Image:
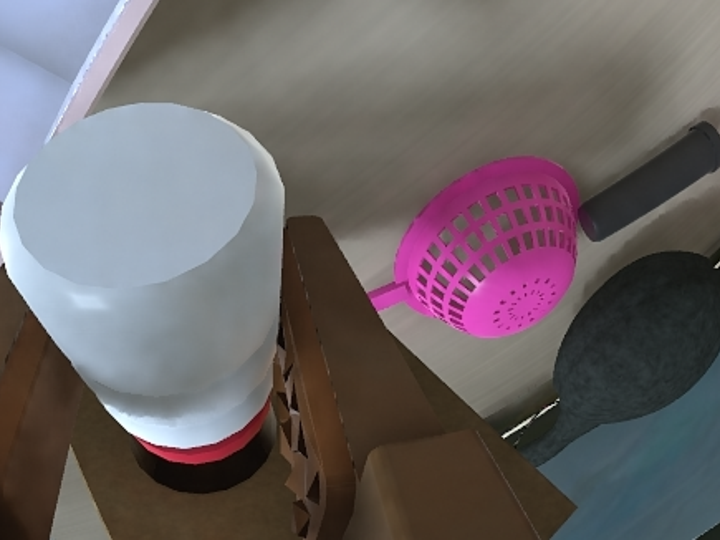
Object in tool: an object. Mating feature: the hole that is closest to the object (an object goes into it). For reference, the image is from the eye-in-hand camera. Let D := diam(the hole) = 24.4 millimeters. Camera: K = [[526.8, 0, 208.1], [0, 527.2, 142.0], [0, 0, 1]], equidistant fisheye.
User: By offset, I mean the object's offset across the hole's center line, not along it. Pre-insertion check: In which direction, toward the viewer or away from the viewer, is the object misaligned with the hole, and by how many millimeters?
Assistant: Toward the viewer, 3.1 mm
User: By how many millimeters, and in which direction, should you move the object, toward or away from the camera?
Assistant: 3.1 mm away from the camera
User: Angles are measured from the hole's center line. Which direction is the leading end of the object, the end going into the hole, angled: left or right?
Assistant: right
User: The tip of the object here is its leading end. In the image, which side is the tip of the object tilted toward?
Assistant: Right
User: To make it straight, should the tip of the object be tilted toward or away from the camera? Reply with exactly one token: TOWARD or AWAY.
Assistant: TOWARD
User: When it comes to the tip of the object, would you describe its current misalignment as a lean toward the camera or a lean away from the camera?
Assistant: Away
